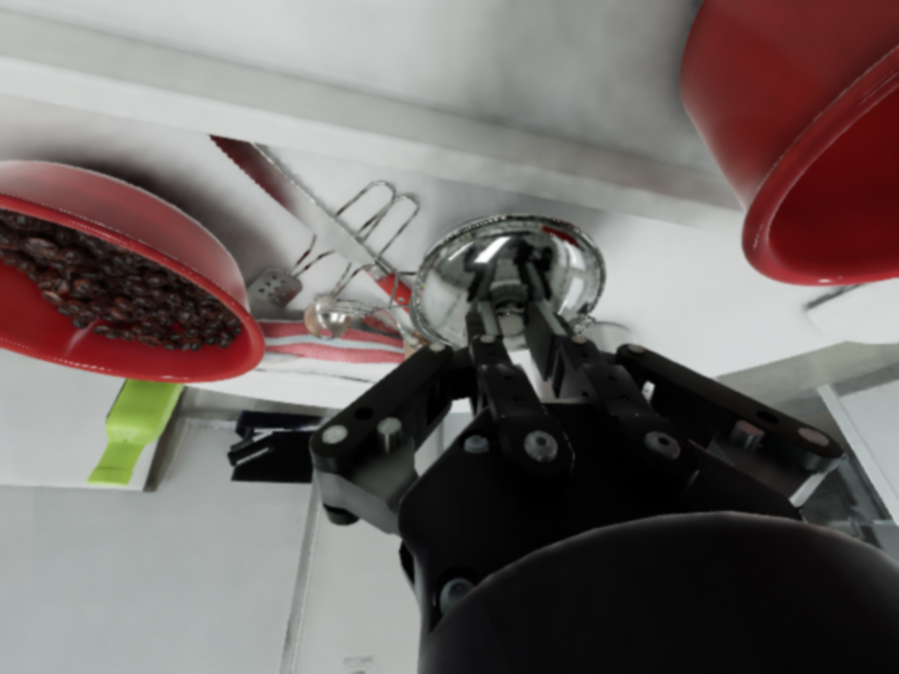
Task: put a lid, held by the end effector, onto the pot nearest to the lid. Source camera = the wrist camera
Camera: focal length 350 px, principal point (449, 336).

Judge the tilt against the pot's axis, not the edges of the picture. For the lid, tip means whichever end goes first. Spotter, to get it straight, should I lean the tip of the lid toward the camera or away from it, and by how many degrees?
Toward the camera, 7°

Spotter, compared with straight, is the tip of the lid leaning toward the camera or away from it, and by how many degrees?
Away from the camera, 7°

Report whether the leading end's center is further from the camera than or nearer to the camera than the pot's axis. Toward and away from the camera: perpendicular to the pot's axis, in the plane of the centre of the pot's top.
nearer

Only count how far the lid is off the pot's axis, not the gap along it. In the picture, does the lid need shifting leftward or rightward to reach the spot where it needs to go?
It needs shifting leftward.

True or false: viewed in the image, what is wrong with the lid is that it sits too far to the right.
True
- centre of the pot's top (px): (493, 315)
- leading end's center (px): (506, 295)
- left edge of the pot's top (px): (411, 324)
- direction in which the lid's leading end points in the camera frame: [0.00, -0.79, 0.62]
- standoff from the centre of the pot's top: 8.1 mm
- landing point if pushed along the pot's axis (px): (505, 283)
